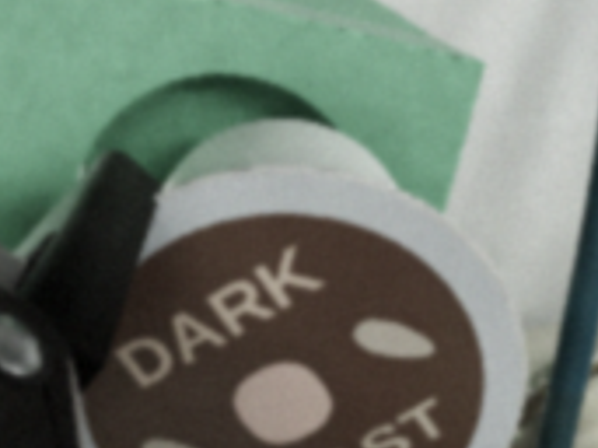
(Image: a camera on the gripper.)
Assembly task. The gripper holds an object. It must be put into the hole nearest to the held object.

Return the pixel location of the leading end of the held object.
(280, 240)

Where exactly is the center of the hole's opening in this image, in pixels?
(219, 218)

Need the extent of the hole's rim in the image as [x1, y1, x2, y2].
[73, 74, 364, 350]

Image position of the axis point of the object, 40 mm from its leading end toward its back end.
(281, 382)

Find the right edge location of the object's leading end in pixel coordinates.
(406, 216)

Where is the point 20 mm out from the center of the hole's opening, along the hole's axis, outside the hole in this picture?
(225, 264)

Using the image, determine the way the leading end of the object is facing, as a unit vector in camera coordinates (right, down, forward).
[0.05, -0.28, 0.96]

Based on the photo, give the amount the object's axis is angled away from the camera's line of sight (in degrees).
23 degrees

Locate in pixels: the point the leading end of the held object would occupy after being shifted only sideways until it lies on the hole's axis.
(220, 223)

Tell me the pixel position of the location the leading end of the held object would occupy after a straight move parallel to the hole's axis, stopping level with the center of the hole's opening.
(278, 235)

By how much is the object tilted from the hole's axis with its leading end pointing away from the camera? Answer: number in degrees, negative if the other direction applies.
-3

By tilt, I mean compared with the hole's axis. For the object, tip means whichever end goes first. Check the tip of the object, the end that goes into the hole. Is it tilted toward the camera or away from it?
Toward the camera

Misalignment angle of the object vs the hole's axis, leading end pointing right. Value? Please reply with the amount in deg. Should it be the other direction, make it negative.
6

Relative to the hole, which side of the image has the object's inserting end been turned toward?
Right

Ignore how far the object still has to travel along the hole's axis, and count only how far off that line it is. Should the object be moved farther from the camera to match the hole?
No

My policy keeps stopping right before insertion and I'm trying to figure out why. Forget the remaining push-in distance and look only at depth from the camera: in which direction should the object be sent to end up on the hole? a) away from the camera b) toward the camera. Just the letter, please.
b

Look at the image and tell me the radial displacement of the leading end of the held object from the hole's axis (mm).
9.1 mm
